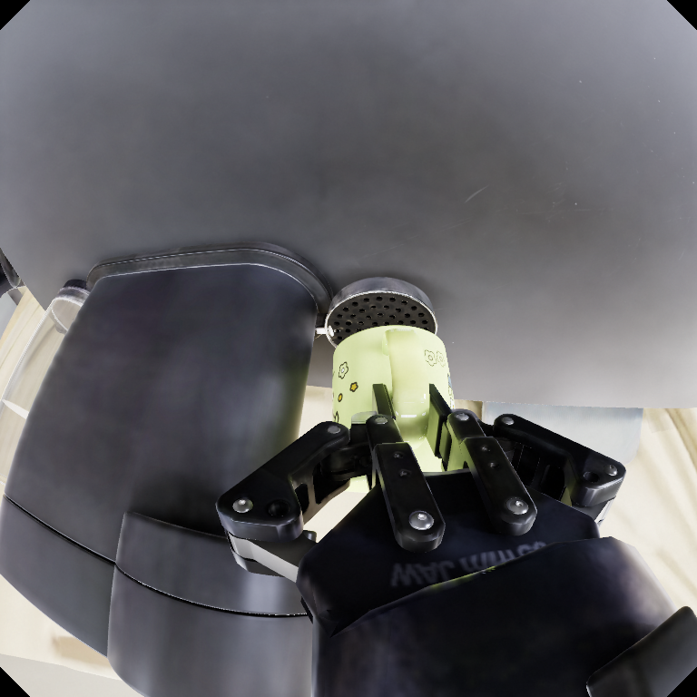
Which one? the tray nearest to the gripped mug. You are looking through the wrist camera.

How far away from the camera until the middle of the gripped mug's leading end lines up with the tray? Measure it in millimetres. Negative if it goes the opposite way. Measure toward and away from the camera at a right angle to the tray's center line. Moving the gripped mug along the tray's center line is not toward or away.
1

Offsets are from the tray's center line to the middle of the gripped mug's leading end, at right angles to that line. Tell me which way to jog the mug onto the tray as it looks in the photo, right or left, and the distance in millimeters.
Left, 10 millimeters

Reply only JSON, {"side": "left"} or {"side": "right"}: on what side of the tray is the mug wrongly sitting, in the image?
{"side": "right"}

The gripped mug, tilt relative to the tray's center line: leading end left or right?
left

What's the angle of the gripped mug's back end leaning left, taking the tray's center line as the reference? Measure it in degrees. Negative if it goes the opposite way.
-4.1

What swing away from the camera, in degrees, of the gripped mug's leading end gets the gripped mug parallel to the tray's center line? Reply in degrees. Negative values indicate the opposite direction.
4.5

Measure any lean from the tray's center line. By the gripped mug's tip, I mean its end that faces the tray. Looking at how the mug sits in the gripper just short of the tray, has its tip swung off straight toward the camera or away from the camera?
Its tip has swung 4.5° toward the camera.
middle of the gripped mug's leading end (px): (389, 355)
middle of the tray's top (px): (376, 331)
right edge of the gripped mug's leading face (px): (444, 353)
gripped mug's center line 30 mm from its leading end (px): (391, 393)
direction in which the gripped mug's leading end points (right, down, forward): [0.00, -0.86, 0.51]
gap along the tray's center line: 23 mm
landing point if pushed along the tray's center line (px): (389, 331)
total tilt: 6.1°
